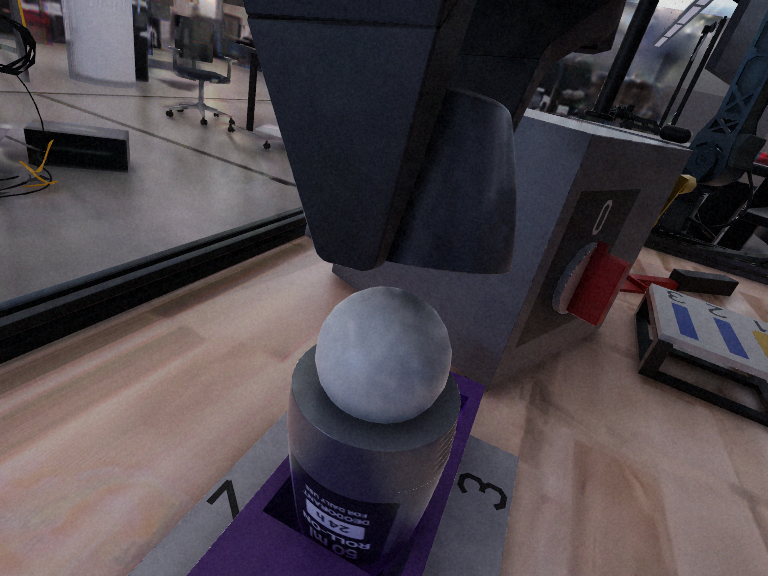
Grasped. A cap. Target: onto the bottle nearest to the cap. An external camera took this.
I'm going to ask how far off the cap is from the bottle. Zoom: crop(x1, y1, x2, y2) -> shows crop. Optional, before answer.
crop(280, 110, 550, 380)
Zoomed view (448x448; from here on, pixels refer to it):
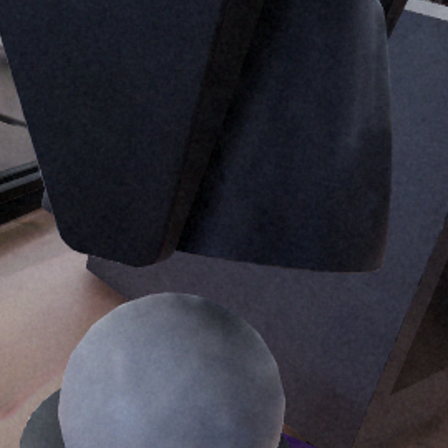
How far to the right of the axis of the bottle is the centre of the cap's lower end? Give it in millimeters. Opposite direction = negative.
-0.5
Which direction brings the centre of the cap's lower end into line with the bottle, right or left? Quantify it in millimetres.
Right, 0.5 mm
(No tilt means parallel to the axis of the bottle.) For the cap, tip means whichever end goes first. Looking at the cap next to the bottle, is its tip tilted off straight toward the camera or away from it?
Its tip is tilted off toward the camera.
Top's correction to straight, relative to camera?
15° toward the camera.
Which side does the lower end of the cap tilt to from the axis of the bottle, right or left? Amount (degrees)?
Right, 4°
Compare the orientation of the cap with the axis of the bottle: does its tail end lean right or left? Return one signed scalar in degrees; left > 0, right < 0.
+4
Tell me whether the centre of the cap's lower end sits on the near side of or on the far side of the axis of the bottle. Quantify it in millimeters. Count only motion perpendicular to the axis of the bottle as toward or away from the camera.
Far side, 0.3 mm
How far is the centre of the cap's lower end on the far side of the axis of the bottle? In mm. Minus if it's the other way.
+0.3
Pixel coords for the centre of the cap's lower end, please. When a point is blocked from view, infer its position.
(211, 232)
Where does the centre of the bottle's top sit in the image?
(195, 309)
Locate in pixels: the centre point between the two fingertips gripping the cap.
(195, 235)
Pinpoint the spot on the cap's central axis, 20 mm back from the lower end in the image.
(239, 78)
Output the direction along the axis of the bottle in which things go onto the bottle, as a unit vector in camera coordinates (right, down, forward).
[-0.21, 0.87, 0.45]
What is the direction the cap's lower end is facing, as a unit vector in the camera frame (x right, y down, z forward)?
[-0.17, 0.96, 0.21]
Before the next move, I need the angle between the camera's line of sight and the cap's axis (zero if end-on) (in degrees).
83°
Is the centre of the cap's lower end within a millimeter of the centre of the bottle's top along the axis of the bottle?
No
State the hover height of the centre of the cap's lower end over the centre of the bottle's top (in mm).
11.7 mm
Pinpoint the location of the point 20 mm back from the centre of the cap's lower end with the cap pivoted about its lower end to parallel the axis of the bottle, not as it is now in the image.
(249, 81)
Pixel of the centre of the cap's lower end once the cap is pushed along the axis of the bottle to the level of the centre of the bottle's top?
(192, 307)
